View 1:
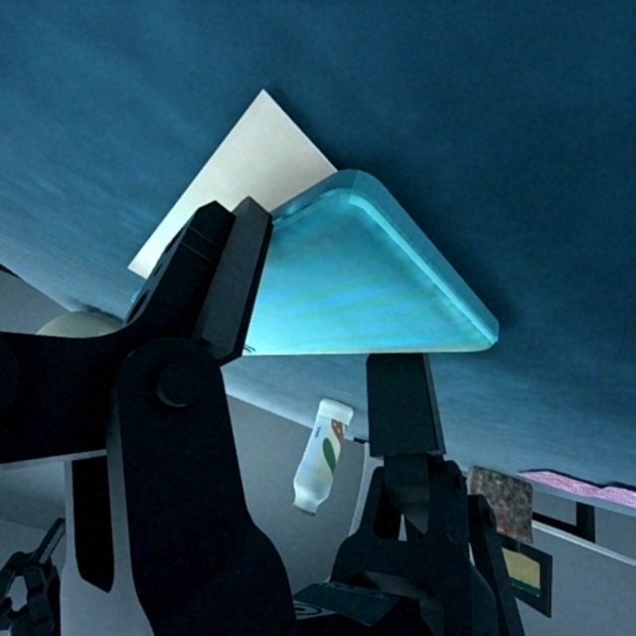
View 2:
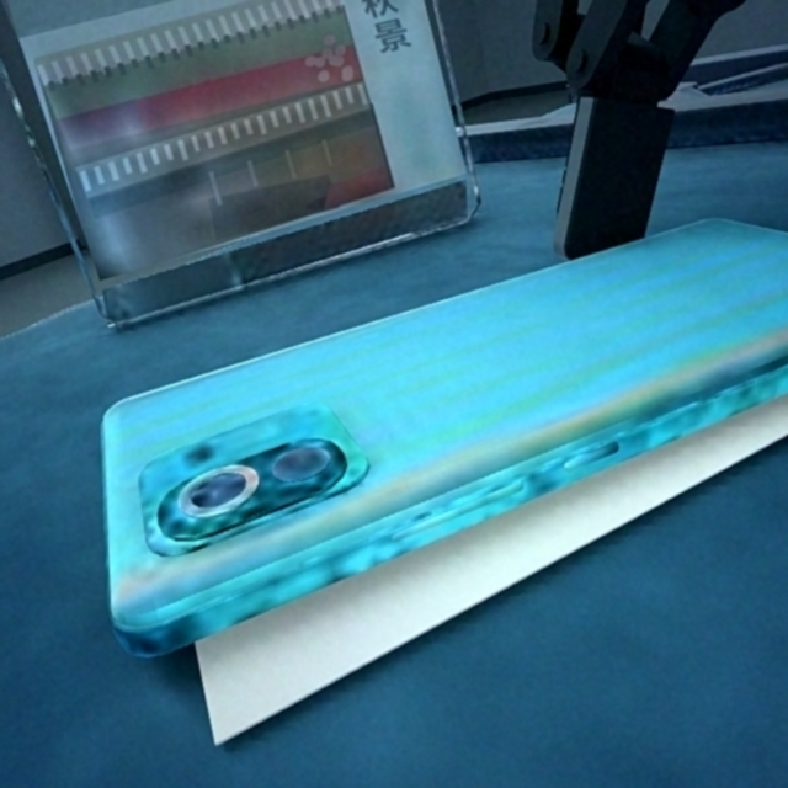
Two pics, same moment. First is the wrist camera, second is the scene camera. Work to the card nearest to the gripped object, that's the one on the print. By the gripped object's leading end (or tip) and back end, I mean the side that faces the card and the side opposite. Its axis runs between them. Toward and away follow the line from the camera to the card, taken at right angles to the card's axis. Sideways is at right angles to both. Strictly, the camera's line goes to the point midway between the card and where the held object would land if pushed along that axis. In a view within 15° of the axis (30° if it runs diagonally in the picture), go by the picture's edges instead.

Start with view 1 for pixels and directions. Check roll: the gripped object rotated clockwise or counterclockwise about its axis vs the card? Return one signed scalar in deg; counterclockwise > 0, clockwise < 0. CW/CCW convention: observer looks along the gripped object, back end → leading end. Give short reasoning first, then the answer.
Across its leading end, its midline runs from (179, 255) to (319, 341)
Matched to the card, that would run from (177, 256) to (321, 340)
So it's rolled about 2° clockwise
Final answer: -2
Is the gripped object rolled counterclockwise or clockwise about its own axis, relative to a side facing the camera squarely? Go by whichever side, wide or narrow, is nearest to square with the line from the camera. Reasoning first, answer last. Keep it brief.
Across its leading end, its midline runs from (179, 255) to (319, 341)
Square to the camera, that would run from (174, 270) to (337, 336)
So it's rolled about 25° clockwise
Final answer: Clockwise
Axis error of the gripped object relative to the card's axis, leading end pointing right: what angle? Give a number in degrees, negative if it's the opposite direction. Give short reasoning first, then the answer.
Leading end at (260, 305)
10 mm back along its center line: (252, 326)
If it were straight, that would be at (250, 326)
The difference has a component of 1.5 px right
At about 2.51 px/mm, that's 1.5 / 2.51 = 0.6 mm
Its back end leans asin(0.6 / 10) = 3° that way, so its leading end points left
Final answer: -3
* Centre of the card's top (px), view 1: (263, 296)
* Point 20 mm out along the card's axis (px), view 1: (242, 338)
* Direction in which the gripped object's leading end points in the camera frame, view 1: [0.28, -0.88, 0.38]
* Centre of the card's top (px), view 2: (513, 395)
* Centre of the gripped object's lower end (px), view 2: (513, 378)
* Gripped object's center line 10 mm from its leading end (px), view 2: (508, 333)
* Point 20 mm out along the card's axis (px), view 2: (497, 304)
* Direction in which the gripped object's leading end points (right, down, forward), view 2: [0.18, 0.86, 0.47]
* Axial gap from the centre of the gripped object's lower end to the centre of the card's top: 4.2 mm
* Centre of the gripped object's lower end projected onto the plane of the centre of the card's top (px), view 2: (516, 396)
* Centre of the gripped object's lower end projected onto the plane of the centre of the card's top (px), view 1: (264, 297)
